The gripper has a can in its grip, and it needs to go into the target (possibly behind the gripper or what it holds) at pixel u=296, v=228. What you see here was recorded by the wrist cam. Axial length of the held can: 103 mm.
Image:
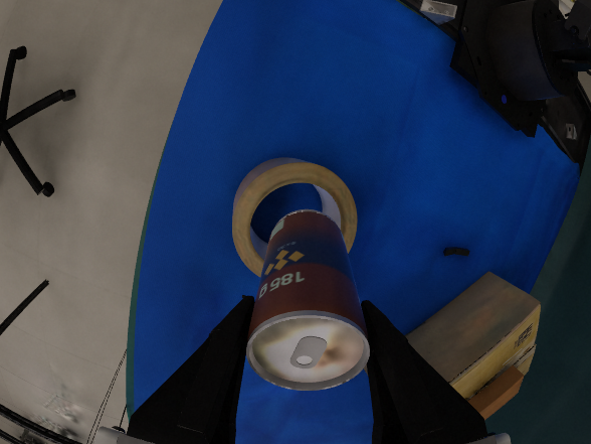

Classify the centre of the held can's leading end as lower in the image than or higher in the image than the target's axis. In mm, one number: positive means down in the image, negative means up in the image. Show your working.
Leading end at [306, 242], target at [296, 228]
Gap along the axis ≈ 33.9 mm
Pushed straight in, it lands at [296, 227]
Its miss has a component of 0.8 px up in the image
Scale that way ≈ 1.16 px/mm
Offset = 0.8 / 1.16 = 0.7 mm
Answer: -0.7

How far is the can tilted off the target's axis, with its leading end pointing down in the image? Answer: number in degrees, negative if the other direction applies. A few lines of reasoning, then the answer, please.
Leading end at [306, 242]
50 mm back along its center line: [307, 284]
If it were straight, that would be at [328, 274]
The difference has a component of 9.4 px down in the image
At about 1.57 px/mm, that's 9.4 / 1.57 = 6.0 mm
Its rear end leans asin(6.0 / 50) = 7° that way, so its leading end points up in the image
Answer: -7

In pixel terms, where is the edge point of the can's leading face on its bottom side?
[306, 271]

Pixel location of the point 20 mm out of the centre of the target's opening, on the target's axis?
[302, 236]

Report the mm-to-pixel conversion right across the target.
1.2

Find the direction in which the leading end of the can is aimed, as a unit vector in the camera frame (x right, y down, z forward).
[0.01, -0.38, 0.93]
